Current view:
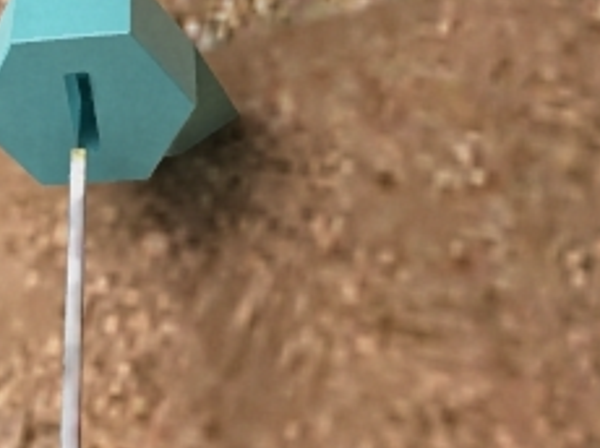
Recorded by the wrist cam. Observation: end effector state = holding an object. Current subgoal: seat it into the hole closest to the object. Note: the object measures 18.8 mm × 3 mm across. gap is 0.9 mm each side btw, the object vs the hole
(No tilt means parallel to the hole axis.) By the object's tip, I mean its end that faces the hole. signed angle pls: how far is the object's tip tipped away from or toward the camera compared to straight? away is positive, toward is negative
+1.7°

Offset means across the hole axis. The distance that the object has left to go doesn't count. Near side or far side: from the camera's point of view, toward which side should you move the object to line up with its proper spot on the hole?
Near side

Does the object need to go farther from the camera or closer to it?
Closer to the camera, by 11 mm.

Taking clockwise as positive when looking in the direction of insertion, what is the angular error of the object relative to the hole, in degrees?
7.4°

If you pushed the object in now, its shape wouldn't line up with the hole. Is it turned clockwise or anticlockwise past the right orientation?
It's turned clockwise past it.
